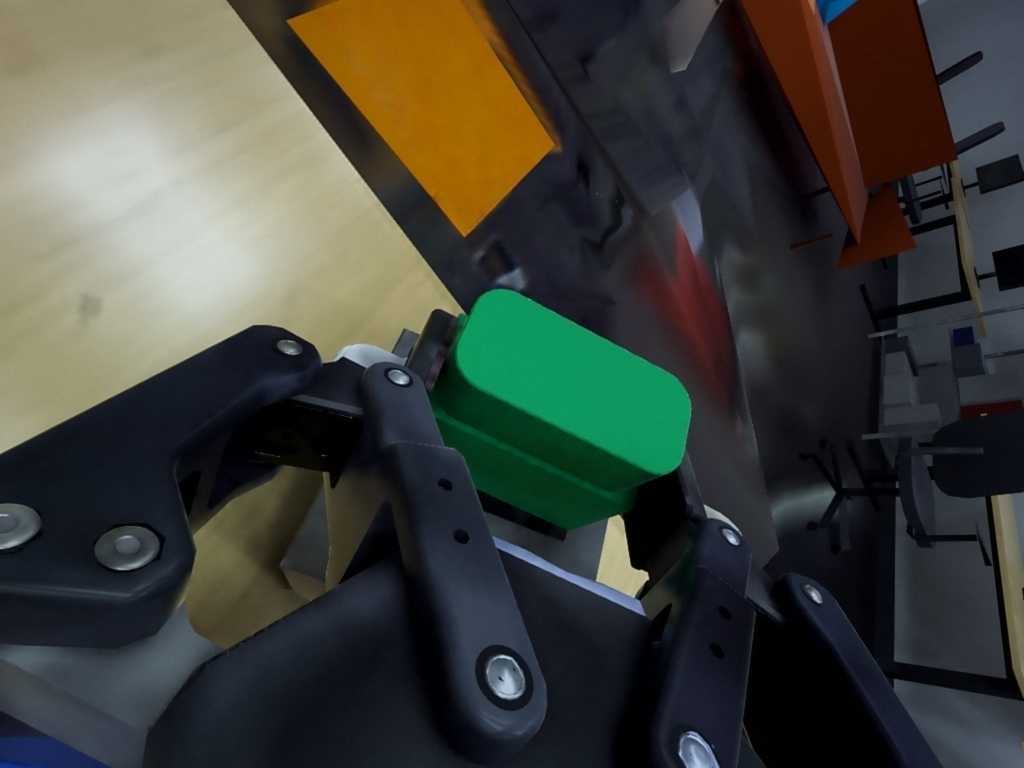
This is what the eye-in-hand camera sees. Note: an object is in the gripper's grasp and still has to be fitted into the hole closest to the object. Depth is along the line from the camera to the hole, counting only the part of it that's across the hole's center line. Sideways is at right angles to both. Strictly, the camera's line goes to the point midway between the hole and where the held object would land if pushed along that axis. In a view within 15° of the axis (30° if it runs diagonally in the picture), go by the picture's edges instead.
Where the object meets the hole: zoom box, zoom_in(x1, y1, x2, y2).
zoom_in(320, 240, 680, 600)
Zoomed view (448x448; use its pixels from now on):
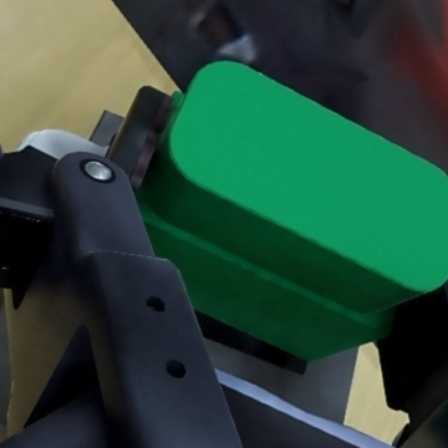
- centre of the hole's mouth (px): (208, 275)
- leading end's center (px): (223, 259)
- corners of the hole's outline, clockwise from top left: (119, 181), (331, 266), (304, 376), (70, 285)
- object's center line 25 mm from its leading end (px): (259, 229)
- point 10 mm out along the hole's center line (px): (216, 261)

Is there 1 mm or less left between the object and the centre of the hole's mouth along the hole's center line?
no
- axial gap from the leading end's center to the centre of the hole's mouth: 0.94 cm
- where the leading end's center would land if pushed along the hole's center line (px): (215, 272)

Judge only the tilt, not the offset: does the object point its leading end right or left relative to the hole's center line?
left

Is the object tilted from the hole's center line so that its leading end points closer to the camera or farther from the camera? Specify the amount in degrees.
2 degrees farther

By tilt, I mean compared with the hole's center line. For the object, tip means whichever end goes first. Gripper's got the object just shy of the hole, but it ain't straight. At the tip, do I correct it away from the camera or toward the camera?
Toward

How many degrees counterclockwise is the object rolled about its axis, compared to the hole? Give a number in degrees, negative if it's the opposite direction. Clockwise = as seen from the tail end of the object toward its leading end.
-1

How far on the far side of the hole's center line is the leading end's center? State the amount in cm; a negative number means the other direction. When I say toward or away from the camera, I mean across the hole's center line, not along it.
0.19

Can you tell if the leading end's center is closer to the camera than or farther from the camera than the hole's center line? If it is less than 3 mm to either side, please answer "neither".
neither
